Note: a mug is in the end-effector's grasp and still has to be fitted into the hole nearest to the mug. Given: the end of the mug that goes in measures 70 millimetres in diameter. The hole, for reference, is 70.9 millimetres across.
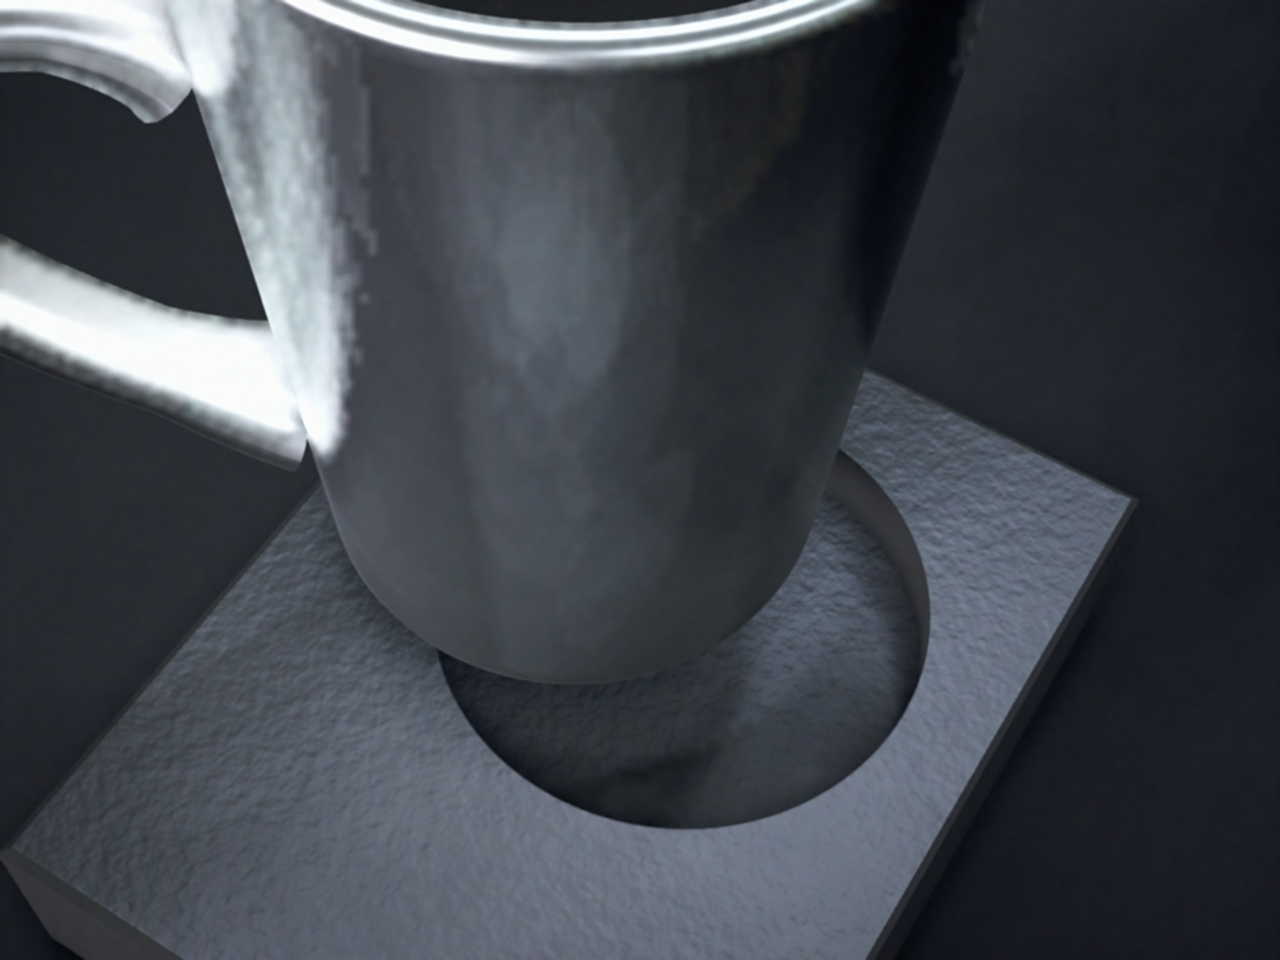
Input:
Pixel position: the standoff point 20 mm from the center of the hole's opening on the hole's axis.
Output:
(685, 522)
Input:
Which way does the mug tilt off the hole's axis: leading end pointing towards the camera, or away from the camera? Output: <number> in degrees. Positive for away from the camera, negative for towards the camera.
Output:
+1
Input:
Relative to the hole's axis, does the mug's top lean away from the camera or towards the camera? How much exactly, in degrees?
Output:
towards, 1 degree
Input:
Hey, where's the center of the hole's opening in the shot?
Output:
(681, 598)
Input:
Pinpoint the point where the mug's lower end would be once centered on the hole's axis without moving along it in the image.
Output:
(683, 559)
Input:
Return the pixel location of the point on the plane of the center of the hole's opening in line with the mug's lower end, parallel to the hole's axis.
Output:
(576, 515)
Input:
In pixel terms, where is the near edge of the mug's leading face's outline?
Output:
(568, 688)
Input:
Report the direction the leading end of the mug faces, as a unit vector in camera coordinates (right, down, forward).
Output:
[-0.03, 0.54, 0.84]
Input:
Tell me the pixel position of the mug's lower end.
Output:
(575, 475)
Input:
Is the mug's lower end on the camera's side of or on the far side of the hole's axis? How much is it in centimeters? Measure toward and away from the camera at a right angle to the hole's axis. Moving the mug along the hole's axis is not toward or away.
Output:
far side, 1.38 cm
